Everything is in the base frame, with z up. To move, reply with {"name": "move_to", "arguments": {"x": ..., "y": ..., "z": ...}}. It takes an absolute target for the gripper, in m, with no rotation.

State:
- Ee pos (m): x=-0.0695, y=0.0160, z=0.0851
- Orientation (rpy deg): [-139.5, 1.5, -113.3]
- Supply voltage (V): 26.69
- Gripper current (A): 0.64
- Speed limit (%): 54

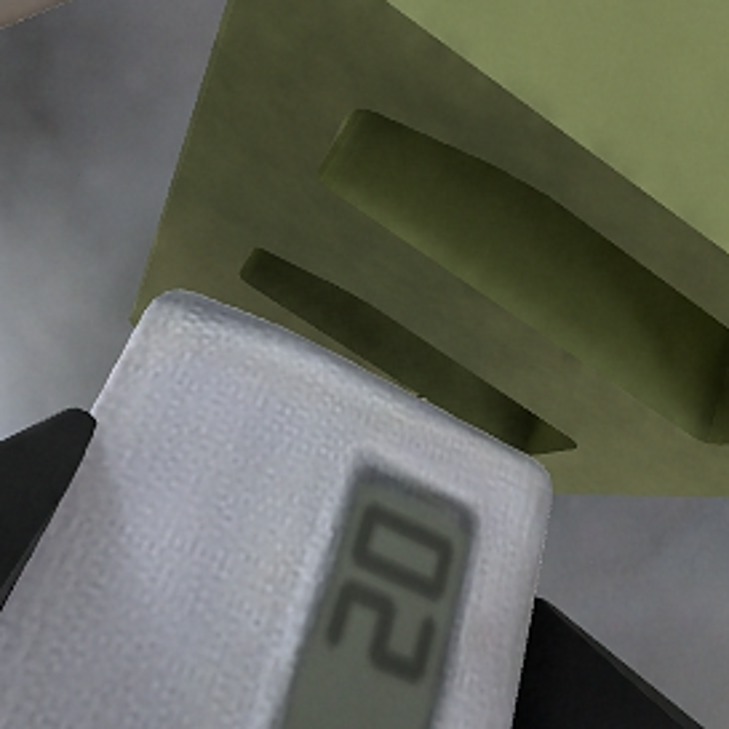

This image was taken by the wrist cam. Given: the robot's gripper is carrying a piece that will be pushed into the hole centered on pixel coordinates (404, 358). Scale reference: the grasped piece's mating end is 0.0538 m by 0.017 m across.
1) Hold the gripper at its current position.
{"name": "move_to", "arguments": {"x": -0.0695, "y": 0.0160, "z": 0.0851}}
